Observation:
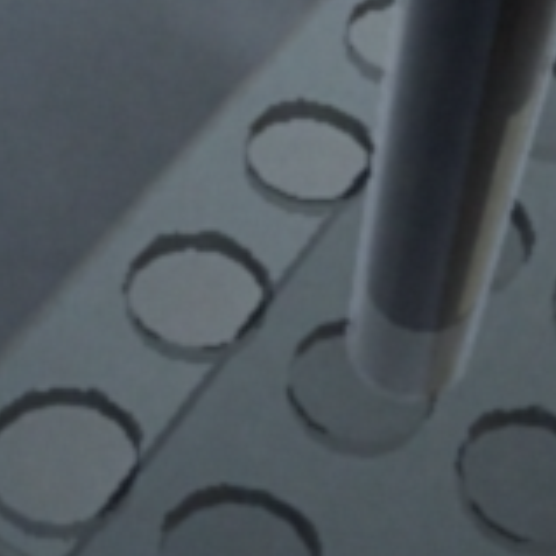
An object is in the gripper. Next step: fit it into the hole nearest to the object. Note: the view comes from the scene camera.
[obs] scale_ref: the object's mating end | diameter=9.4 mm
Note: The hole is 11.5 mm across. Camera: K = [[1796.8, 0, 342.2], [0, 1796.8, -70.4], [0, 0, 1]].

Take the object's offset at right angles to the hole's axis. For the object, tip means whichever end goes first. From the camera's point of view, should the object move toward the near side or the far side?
Toward the far side.
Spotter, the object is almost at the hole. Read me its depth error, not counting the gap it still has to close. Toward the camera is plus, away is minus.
+1 mm
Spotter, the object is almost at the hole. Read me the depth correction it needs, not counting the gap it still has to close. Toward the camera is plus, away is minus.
-1 mm
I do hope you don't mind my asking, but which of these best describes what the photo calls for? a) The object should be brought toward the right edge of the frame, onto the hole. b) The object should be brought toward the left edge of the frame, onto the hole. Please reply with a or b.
b
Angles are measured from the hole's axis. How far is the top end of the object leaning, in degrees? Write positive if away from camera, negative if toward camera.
-13°
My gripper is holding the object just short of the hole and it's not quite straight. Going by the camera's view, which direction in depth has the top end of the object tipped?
Toward the camera
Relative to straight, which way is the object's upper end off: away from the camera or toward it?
Its upper end is off toward the camera.
